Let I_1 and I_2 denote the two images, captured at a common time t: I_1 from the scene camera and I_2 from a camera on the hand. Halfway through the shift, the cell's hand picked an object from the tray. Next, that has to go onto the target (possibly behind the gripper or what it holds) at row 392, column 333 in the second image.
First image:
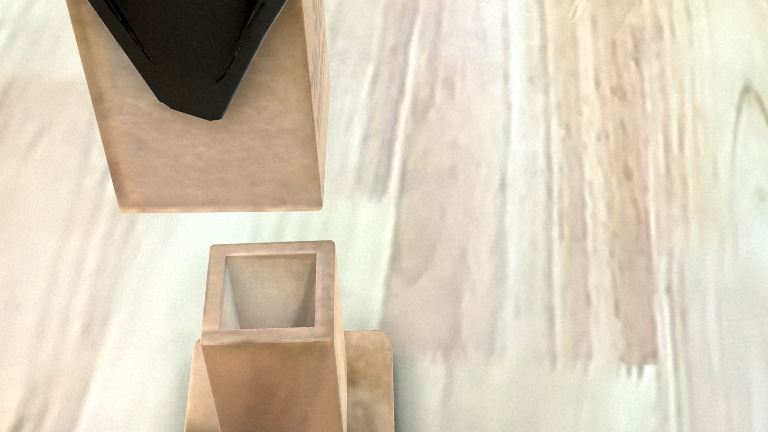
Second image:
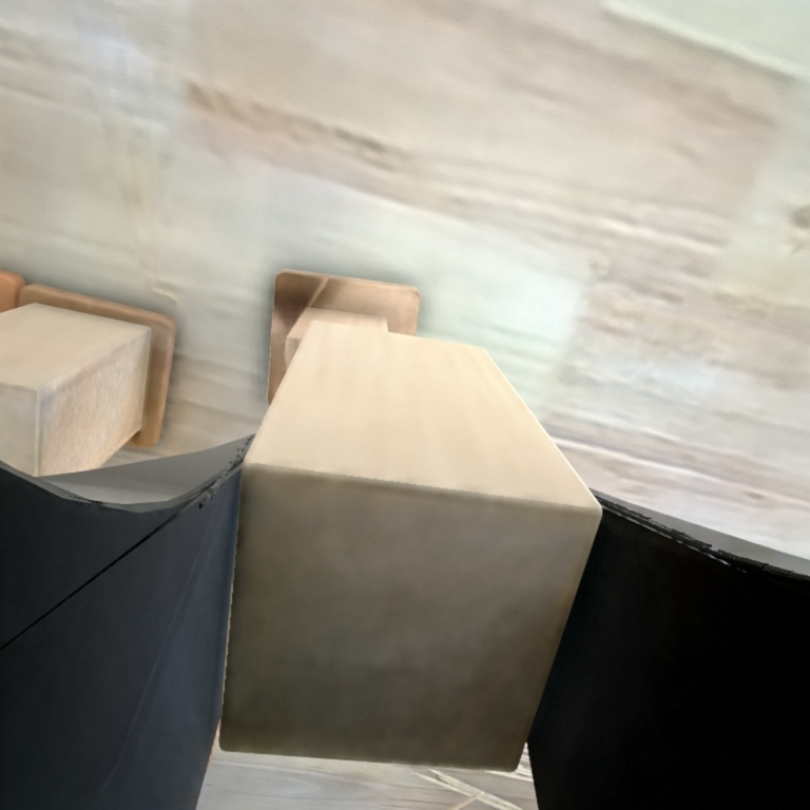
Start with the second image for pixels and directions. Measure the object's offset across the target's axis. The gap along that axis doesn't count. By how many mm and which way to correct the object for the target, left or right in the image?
15 mm left
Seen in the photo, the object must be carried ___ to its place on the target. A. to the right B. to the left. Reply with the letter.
B
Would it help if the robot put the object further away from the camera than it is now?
Yes
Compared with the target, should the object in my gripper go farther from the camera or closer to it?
It should go farther from the camera.
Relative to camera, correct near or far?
Far
